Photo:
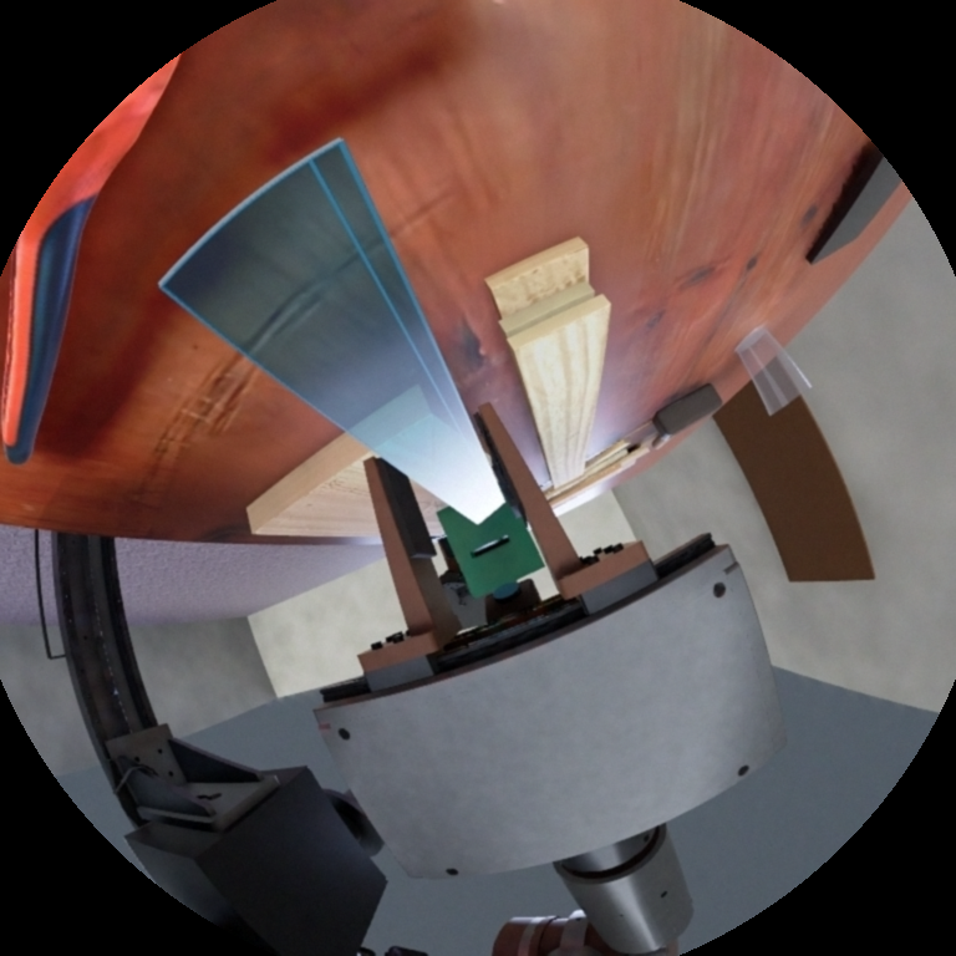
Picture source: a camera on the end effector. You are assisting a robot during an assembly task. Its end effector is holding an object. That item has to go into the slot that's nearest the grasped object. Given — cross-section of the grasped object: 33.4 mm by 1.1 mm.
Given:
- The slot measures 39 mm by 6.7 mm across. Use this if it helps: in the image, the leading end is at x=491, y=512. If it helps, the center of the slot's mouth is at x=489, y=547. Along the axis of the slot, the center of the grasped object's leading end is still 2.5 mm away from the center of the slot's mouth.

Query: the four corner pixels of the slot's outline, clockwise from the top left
x=469, y=552, x=507, y=534, x=510, y=541, x=472, y=558
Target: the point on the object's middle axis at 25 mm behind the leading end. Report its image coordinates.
x=488, y=508
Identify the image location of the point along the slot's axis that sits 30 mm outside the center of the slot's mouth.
x=485, y=545
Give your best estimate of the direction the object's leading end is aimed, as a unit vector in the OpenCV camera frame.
[0.14, 0.22, 0.96]
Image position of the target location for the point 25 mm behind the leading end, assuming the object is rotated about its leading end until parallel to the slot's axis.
x=487, y=509
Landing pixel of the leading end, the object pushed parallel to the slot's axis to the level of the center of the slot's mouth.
x=491, y=512
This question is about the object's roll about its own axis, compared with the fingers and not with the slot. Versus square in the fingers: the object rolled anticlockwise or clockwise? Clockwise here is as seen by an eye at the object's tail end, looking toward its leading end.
Anticlockwise
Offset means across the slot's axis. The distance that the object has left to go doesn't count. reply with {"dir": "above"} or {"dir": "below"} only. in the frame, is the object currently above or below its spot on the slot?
{"dir": "above"}
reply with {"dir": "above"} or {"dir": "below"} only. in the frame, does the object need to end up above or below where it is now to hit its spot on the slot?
{"dir": "below"}
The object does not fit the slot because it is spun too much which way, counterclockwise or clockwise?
counterclockwise
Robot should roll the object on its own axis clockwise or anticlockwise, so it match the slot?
clockwise
